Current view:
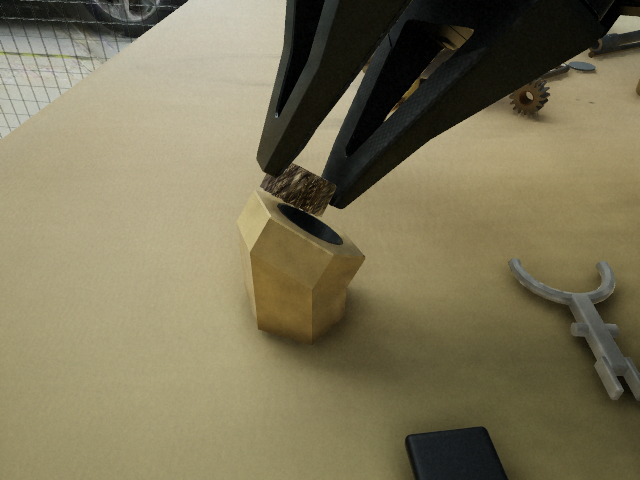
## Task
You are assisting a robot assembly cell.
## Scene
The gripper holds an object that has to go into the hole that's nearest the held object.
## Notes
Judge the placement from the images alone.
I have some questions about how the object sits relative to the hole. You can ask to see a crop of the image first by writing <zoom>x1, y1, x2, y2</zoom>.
<zoom>190, 120, 370, 300</zoom>
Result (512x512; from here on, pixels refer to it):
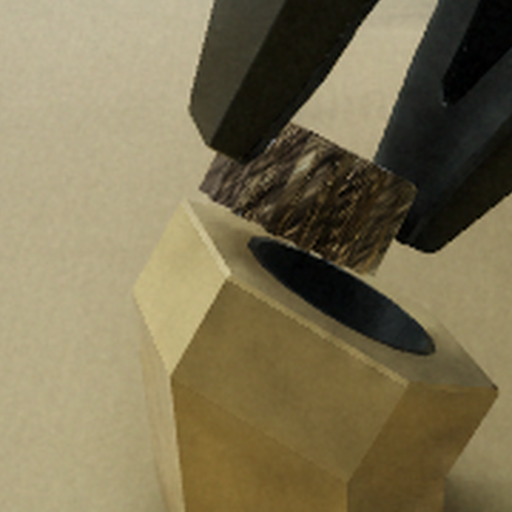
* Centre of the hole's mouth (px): (343, 294)
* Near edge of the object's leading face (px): (278, 238)
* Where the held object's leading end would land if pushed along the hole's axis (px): (271, 259)

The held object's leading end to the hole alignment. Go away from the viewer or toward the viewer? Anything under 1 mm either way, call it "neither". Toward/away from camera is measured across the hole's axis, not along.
Away
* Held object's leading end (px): (286, 232)
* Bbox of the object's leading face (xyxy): [198, 187, 373, 276]
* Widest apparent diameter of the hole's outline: 195 px
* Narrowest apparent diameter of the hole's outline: 44 px
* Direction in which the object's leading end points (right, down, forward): [-0.45, 0.88, 0.13]
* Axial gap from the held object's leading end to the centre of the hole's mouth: 3.4 mm

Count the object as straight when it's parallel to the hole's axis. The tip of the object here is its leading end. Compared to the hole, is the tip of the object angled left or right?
Right.

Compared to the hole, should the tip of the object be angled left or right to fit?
Left.

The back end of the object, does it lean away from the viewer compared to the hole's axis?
Yes

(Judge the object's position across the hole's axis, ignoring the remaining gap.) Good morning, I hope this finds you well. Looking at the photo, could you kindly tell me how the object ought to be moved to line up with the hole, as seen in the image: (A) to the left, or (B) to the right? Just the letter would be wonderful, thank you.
B

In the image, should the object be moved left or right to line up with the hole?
Right
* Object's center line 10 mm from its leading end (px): (328, 148)
